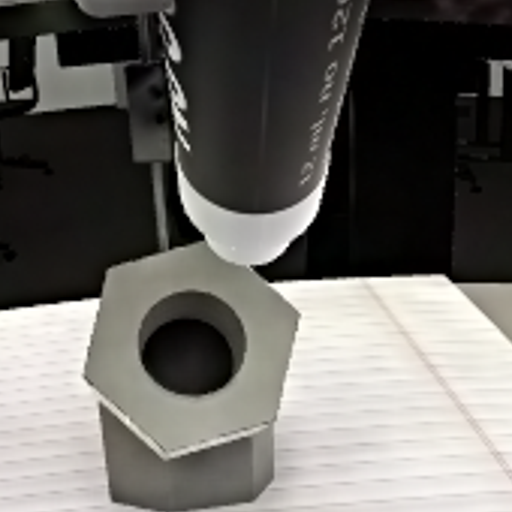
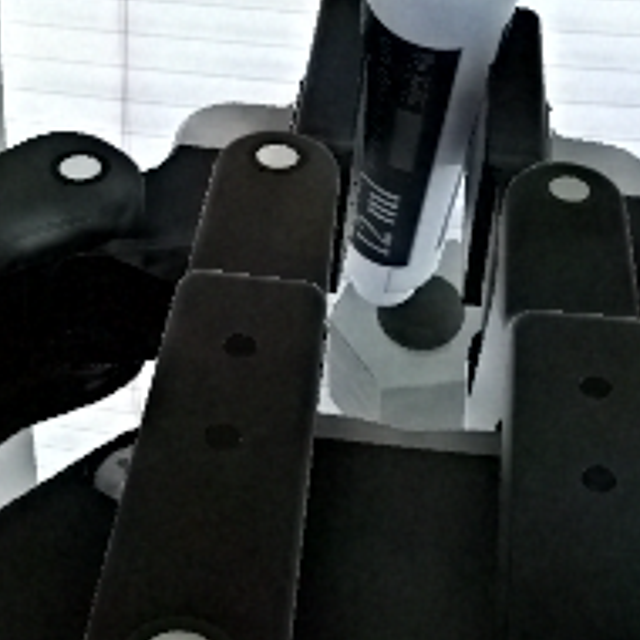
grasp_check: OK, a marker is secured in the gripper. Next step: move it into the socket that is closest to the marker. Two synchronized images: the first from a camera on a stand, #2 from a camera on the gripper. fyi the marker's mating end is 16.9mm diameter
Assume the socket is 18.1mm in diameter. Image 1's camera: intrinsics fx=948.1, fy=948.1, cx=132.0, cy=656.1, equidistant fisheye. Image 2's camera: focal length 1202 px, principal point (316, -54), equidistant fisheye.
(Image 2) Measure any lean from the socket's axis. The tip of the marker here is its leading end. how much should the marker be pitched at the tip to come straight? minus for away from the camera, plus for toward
+6°

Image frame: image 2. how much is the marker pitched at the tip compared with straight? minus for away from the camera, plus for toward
-6°

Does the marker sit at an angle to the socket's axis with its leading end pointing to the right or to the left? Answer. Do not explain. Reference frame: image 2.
Left

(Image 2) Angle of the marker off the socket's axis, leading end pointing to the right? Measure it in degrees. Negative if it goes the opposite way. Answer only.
-3

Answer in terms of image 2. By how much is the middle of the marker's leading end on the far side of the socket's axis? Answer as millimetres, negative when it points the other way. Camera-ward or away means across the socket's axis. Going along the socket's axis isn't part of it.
-11

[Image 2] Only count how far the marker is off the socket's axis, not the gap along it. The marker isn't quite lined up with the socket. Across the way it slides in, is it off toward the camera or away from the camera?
toward

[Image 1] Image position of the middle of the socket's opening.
(192, 342)

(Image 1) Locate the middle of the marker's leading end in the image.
(247, 224)

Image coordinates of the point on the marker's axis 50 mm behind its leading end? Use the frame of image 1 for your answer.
(260, 17)

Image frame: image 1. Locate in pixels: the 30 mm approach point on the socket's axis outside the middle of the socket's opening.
(199, 310)

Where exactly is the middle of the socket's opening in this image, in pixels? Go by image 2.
(421, 310)

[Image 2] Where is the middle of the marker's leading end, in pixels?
(385, 274)

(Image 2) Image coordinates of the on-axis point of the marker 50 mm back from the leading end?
(411, 142)

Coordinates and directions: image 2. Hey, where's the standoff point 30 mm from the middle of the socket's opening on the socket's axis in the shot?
(430, 238)

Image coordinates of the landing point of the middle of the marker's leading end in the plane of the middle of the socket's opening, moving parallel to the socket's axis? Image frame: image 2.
(379, 353)

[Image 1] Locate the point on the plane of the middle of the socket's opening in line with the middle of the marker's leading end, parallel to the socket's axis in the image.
(229, 278)

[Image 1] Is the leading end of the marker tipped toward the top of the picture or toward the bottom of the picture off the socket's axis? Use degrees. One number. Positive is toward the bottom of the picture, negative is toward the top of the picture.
6

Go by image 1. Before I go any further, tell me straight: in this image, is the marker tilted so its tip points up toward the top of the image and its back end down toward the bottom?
No

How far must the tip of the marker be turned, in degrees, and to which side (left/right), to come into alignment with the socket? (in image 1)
4 degrees, left

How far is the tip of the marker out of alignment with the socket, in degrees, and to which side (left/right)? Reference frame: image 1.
4 degrees, right
